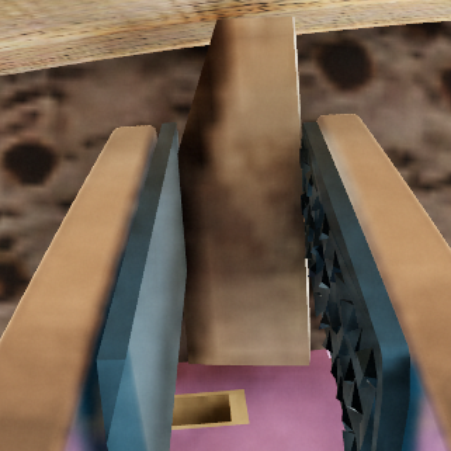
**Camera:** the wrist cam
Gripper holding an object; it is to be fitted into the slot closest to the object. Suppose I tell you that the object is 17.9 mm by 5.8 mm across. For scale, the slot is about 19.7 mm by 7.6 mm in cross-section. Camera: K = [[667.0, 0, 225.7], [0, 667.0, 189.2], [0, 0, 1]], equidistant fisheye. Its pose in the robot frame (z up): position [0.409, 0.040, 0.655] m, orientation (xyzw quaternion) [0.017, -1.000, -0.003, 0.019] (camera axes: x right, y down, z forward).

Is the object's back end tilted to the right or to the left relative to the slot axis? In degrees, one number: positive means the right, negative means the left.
0
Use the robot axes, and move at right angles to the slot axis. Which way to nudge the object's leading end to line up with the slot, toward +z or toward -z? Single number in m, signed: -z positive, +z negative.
-0.006
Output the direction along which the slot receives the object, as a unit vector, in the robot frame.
[-0.11, 0.96, -0.24]
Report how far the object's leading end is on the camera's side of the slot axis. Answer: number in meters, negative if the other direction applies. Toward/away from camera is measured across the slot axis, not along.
-0.005
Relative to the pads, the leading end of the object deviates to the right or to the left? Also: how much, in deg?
0°
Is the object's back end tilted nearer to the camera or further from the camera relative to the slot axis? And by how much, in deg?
1° further
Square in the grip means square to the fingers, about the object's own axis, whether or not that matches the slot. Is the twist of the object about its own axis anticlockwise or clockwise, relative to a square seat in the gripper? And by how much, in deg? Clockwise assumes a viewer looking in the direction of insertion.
8° clockwise
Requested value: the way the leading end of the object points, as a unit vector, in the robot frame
[-0.11, 0.97, -0.23]
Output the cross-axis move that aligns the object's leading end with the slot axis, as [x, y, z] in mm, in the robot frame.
[13.4, 2.9, 5.5]
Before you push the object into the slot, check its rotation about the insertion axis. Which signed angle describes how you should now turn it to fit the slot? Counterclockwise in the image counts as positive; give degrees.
+11°
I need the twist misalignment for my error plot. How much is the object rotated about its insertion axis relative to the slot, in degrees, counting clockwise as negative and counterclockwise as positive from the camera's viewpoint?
-11°
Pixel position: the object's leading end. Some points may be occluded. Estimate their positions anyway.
x=250, y=356
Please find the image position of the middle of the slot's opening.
x=163, y=412
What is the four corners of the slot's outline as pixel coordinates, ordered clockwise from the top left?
x=100, y=402, x=228, y=393, x=231, y=421, x=94, y=430
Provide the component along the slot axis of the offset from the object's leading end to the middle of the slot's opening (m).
0.005
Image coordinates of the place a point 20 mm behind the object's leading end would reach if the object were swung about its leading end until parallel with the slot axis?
x=242, y=231
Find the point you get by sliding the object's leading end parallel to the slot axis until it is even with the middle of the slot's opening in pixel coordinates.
x=252, y=385
